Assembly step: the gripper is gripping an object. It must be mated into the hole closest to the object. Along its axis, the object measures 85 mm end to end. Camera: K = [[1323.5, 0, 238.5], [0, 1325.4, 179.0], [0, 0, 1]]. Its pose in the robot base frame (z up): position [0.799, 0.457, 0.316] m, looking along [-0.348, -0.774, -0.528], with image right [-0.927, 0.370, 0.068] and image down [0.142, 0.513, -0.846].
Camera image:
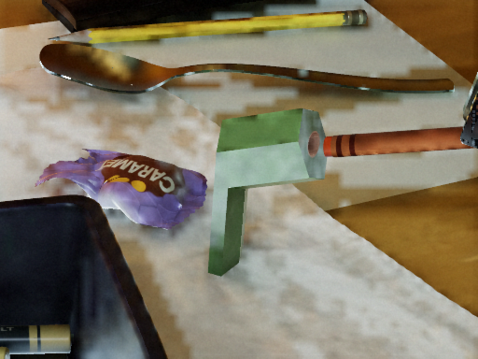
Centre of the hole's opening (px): [313, 144]
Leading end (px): [325, 147]
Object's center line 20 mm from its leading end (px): [378, 143]
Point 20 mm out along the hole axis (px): [363, 137]
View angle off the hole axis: 68 deg
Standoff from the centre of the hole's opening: 4.3 mm
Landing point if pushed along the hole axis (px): [314, 148]
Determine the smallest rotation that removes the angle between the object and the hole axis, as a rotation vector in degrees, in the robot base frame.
[3, 8, -8]
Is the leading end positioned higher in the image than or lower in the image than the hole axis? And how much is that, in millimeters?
Lower, 1.6 mm
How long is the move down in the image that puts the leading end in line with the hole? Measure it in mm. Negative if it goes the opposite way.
-1.6
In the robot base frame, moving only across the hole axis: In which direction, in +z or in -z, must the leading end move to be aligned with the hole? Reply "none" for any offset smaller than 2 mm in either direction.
none
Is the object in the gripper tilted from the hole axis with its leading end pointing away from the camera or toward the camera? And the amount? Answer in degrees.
Toward, 12 deg
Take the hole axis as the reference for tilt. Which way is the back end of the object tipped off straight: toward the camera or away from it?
The back end is tipped away from the camera.
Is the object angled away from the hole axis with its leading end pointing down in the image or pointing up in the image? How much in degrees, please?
Up, 3 deg
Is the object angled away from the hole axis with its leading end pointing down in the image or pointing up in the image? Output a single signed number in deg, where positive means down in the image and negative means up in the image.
-3
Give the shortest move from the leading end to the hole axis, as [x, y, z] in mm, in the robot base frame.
[0.2, -0.7, 1.5]
